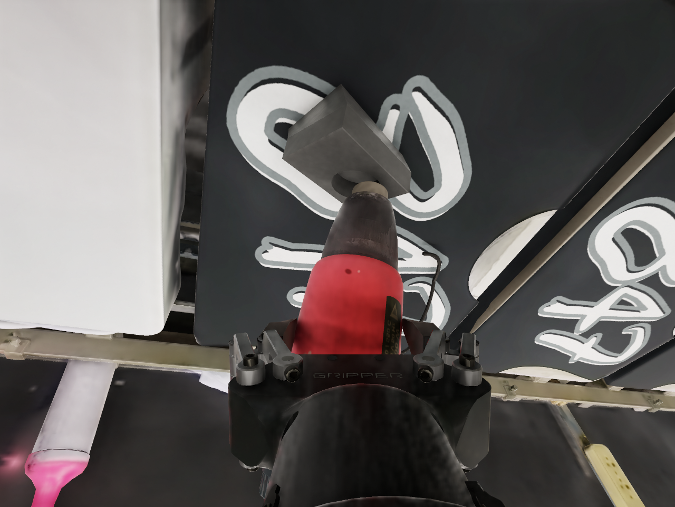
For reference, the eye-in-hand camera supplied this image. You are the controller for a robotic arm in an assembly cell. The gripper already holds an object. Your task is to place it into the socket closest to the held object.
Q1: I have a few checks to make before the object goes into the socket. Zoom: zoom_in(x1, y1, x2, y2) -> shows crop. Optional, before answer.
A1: zoom_in(210, 80, 500, 370)
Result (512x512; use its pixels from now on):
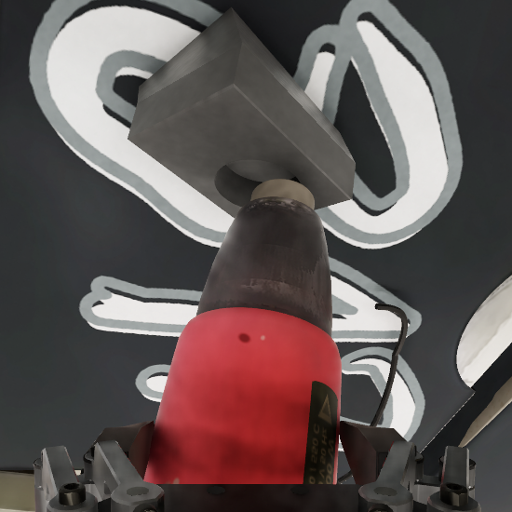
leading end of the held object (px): (283, 199)
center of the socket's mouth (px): (257, 187)
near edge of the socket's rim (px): (261, 160)
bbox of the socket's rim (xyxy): [214, 159, 301, 211]
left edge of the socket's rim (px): (214, 180)
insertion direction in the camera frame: [0.17, -0.92, 0.37]
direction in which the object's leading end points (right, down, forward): [0.17, -0.87, 0.47]
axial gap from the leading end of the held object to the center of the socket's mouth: 10.1 mm
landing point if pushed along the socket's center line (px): (285, 182)
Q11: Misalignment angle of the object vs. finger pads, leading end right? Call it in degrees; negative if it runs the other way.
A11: +10
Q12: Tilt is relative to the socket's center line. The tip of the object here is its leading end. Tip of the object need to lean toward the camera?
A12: Yes
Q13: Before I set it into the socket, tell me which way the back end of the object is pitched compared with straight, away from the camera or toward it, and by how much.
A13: Toward the camera by 7°
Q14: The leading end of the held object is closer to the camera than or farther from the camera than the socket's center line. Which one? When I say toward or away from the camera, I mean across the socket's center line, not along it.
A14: closer
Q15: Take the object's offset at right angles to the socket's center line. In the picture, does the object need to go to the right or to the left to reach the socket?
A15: It needs to go to the left.
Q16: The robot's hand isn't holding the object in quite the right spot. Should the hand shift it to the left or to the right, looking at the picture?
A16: It should shift it to the left.
